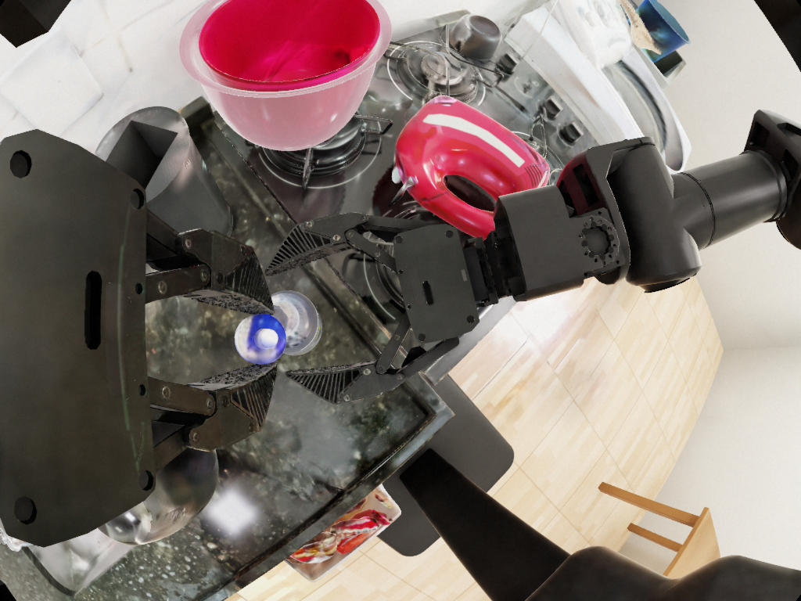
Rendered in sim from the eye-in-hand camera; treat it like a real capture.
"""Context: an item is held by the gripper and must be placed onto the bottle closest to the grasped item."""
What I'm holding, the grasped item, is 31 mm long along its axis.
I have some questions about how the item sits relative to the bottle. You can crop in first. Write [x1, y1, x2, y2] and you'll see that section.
[200, 270, 320, 390]
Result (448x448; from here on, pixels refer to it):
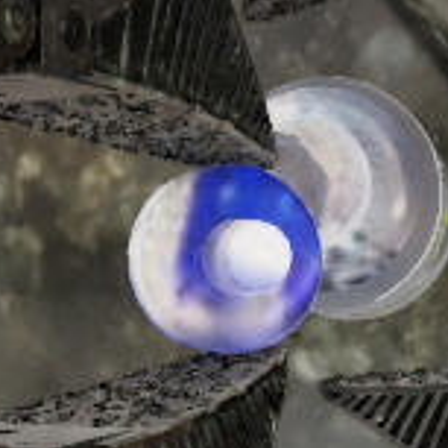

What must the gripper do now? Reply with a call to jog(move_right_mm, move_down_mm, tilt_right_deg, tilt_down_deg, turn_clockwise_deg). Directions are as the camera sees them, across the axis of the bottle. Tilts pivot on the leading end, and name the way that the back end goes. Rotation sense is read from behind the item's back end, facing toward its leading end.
jog(5.0, -12.4, -21, 1, 0)
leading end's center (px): (214, 259)
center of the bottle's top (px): (261, 193)
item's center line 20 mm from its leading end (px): (241, 257)
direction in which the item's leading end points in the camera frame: [-0.59, 0.12, 0.80]
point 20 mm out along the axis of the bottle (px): (247, 186)

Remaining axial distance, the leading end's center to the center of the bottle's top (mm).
Hard to tell when looking along the axis: probably 14 to 39 mm. A look from the side would settle it.
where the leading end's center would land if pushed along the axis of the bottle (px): (233, 260)
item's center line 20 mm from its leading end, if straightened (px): (193, 258)
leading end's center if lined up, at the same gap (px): (246, 185)
